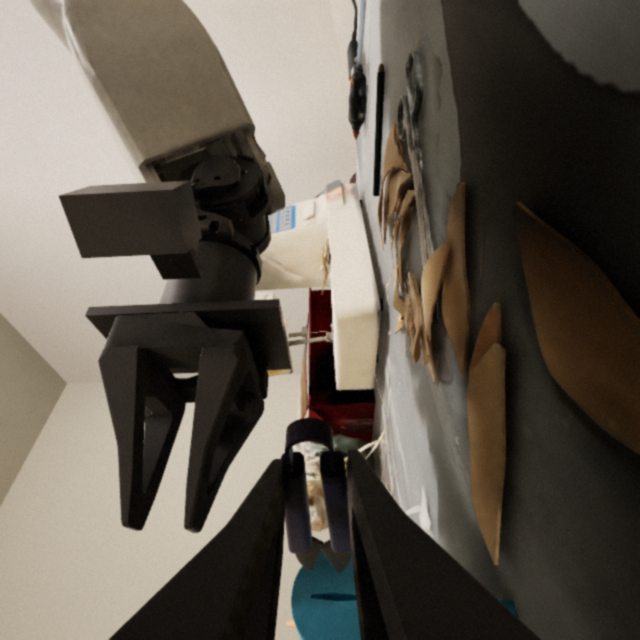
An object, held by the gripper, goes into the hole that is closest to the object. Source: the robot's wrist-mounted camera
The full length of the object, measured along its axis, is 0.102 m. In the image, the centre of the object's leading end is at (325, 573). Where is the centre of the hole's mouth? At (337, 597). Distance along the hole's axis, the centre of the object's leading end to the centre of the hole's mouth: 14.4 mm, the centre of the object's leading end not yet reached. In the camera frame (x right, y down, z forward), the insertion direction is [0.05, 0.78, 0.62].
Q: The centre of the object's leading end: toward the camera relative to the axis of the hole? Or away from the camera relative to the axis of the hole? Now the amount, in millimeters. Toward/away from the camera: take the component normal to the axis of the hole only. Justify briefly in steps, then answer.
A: Leading end at (325, 573), hole at (337, 597)
Gap along the axis ≈ 14.4 mm
Pushed straight in, it lands at (326, 585)
Its miss has a component of 12.9 px away from the camera
Scale that way ≈ 2.71 px/mm
Offset = 12.9 / 2.71 = 4.8 mm
=> Away, 4.8 mm
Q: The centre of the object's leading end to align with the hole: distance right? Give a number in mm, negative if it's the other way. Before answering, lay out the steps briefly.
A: Leading end at (325, 573), hole at (337, 597)
Gap along the axis ≈ 14.4 mm
Pushed straight in, it lands at (326, 585)
Its miss has a component of 9.3 px left
Scale that way ≈ 2.27 px/mm
Offset = 9.3 / 2.27 = 4.1 mm
=> 4.1
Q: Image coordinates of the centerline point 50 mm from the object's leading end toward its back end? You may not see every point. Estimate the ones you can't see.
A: (319, 521)
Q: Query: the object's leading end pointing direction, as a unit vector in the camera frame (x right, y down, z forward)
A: [0.05, 0.78, 0.62]
